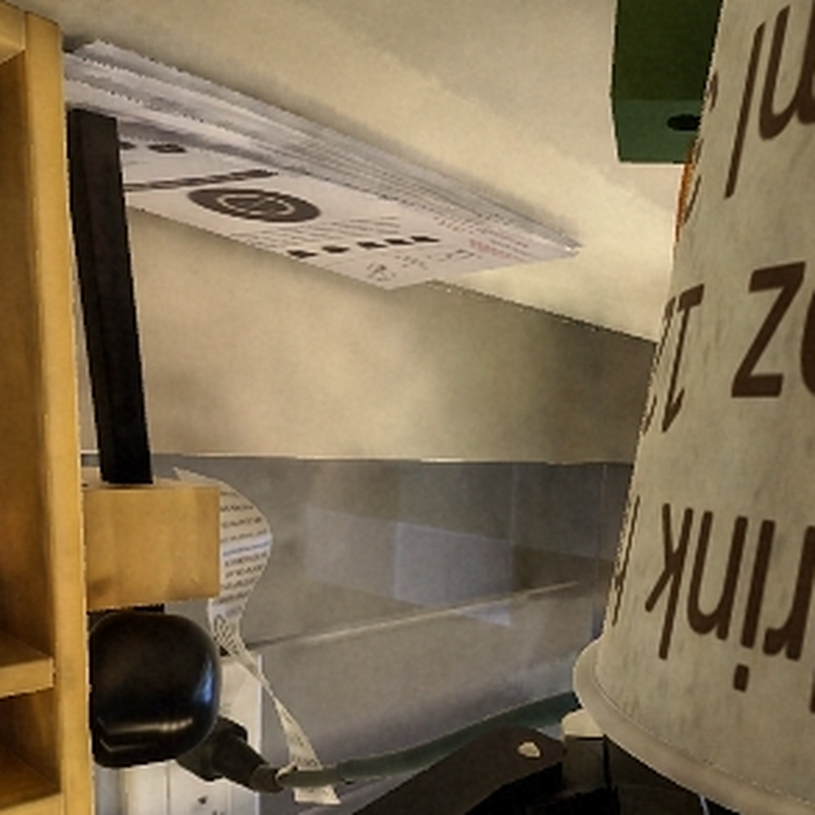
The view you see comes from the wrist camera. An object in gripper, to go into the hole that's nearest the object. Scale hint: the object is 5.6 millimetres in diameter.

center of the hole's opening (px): [685, 123]
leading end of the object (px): [700, 137]
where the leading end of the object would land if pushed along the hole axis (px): [701, 127]
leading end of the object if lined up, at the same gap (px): [685, 133]
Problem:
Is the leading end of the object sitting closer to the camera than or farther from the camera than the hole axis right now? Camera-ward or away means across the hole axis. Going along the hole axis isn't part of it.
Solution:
farther
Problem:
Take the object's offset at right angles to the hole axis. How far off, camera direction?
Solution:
1.8 mm too far from the camera.
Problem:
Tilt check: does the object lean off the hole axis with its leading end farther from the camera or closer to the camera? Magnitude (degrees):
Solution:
closer, 6.2 degrees
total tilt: 6.2 degrees
